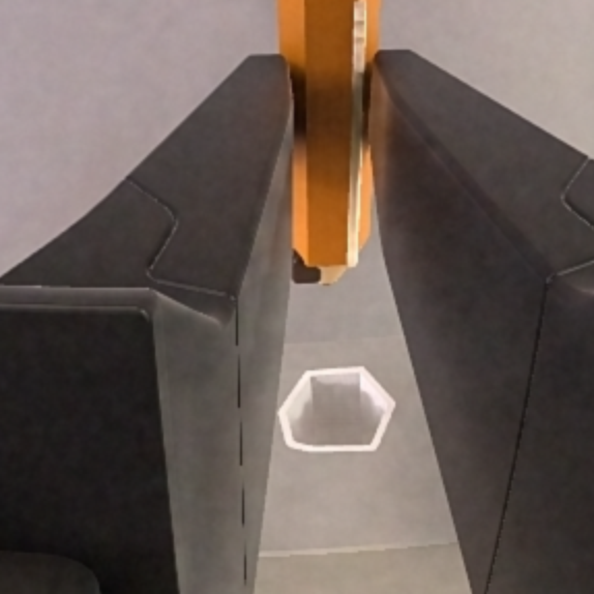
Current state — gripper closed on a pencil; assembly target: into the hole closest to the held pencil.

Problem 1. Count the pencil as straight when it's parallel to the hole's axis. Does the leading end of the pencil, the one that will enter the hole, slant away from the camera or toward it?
away
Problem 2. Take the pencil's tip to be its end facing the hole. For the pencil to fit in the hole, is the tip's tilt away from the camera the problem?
Yes
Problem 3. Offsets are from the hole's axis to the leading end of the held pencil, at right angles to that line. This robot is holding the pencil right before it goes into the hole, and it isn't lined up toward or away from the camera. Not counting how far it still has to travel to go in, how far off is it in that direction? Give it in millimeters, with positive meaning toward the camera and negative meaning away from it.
-8.7 mm
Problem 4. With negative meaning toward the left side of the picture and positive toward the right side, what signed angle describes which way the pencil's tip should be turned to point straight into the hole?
+3°
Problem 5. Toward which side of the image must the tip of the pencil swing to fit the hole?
Right
